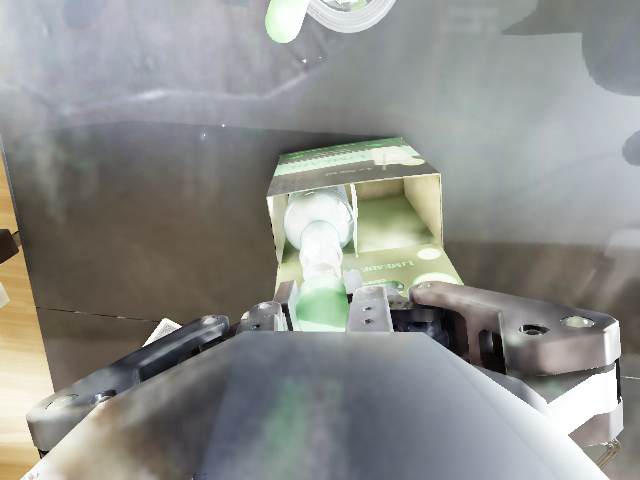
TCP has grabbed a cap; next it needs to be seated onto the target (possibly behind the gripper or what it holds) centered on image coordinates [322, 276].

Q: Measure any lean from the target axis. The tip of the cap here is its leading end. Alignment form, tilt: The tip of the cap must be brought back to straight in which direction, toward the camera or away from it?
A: The tip must be brought back 17.7° toward the camera.
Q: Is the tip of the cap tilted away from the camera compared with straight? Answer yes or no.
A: yes
